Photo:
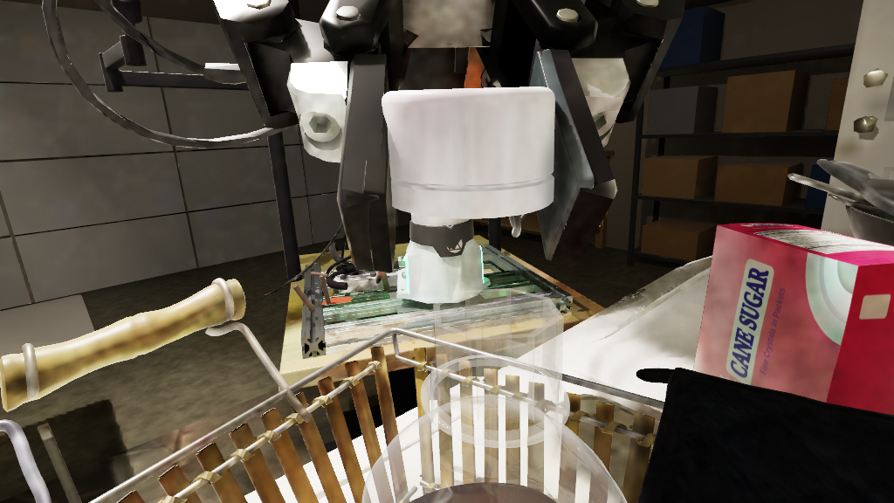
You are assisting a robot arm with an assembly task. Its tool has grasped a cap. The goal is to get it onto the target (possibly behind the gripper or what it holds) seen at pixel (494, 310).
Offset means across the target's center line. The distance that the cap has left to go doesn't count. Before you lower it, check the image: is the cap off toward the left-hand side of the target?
Yes

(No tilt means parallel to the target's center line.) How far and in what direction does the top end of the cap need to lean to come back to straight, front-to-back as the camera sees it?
4° away from the camera

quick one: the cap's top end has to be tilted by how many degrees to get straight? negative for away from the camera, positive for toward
-4°

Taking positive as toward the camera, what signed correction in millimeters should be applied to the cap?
+1 mm
